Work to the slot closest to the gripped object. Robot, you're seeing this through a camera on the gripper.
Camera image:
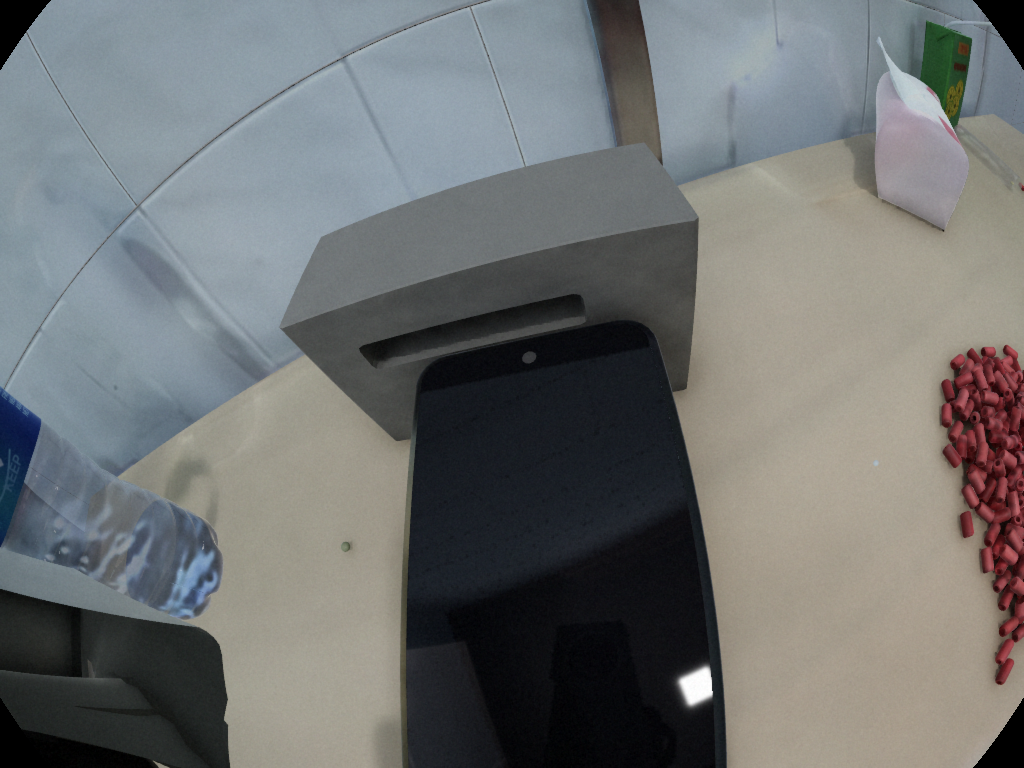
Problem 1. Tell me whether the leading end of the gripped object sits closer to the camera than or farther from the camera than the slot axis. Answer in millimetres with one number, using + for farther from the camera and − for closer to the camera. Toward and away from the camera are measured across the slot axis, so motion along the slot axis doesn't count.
2.3
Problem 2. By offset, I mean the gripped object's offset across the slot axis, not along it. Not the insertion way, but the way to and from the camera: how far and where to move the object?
2.3 mm closer to the camera
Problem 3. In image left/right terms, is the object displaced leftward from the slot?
No
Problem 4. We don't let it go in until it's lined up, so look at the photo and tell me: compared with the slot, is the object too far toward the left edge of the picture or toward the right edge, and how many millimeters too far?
Toward the right edge, 21.3 mm
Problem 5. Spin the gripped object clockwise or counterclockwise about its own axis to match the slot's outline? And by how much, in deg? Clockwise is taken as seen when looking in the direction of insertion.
clockwise, 0.1°
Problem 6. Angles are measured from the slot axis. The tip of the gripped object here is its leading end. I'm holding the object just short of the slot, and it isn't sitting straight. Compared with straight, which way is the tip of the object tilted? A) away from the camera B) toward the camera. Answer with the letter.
B
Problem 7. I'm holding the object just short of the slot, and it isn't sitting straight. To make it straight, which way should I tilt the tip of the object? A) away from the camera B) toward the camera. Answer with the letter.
A
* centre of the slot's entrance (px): [466, 334]
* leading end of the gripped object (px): [532, 347]
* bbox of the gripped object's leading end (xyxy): [429, 314, 636, 376]
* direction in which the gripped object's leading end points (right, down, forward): [-0.03, -0.83, 0.55]
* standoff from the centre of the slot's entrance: 4.1 mm
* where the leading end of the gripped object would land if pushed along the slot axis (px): [531, 337]
